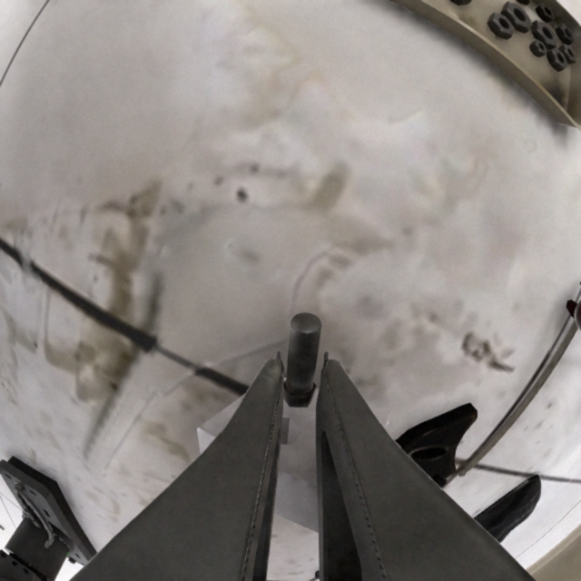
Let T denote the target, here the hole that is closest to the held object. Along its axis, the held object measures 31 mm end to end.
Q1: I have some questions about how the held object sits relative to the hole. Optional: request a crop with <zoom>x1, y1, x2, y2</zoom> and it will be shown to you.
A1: <zoom>180, 270, 430, 520</zoom>
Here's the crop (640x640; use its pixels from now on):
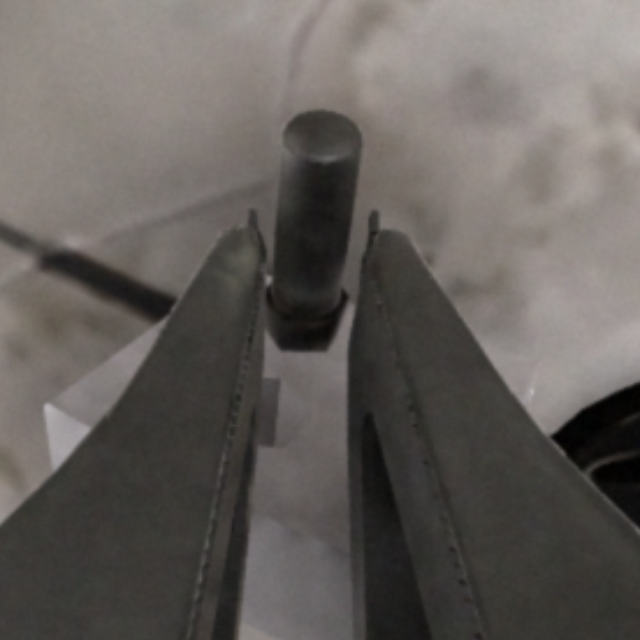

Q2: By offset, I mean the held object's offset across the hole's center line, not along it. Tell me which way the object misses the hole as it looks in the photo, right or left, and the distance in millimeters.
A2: Right, 5.6 millimeters

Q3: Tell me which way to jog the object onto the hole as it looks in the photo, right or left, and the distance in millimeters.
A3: Left, 5.6 millimeters

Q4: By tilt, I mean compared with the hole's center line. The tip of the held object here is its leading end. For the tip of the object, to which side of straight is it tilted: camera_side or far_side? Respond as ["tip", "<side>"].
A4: ["tip", "far_side"]

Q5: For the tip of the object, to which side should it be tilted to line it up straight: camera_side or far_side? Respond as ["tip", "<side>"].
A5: ["tip", "camera_side"]

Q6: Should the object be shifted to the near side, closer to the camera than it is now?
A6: No

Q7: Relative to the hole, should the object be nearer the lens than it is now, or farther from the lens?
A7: Farther
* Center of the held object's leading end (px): (302, 324)
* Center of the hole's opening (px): (251, 409)
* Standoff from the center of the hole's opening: 16.8 mm
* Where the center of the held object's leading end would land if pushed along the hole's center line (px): (291, 420)
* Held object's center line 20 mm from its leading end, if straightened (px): (317, 182)
